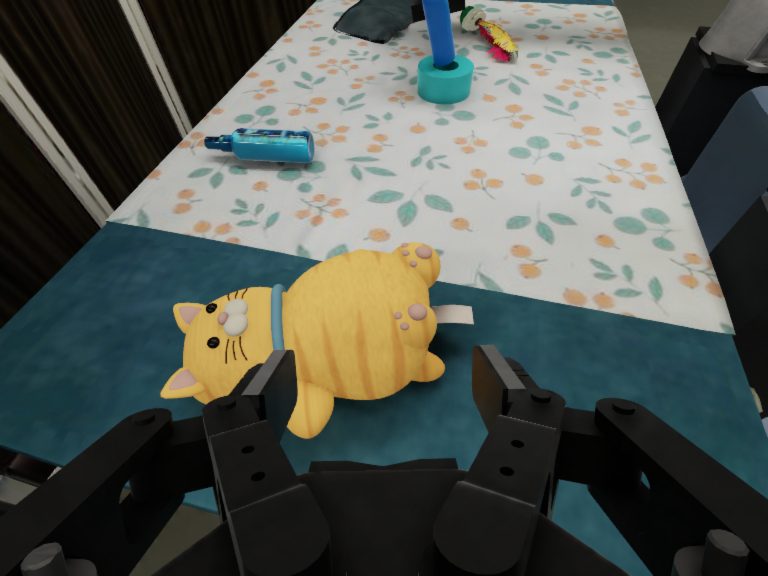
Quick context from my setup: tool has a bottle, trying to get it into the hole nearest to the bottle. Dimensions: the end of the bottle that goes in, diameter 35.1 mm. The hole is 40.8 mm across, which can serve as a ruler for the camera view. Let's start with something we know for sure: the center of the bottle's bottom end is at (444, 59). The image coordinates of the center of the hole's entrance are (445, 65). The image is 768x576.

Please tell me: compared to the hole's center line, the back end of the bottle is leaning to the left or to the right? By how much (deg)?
Left, 14°
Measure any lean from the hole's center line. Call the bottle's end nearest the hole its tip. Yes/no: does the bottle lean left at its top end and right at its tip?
yes
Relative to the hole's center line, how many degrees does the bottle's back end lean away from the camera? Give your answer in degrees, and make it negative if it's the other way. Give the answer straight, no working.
-10
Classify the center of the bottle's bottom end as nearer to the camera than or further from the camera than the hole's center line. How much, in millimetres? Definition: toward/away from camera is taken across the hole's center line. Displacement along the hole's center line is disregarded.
Can't tell exactly from this view: probably between 2 mm nearer and 13 mm further. A closer look or another angle would help.
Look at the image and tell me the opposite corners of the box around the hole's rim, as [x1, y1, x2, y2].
[432, 59, 458, 70]
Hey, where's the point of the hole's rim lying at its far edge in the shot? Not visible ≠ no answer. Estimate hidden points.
(446, 59)
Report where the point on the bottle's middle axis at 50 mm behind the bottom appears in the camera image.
(439, 27)
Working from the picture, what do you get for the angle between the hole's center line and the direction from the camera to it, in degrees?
68°
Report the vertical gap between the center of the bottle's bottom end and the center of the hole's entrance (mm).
7 mm
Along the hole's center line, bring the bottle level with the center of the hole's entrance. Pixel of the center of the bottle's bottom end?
(444, 64)
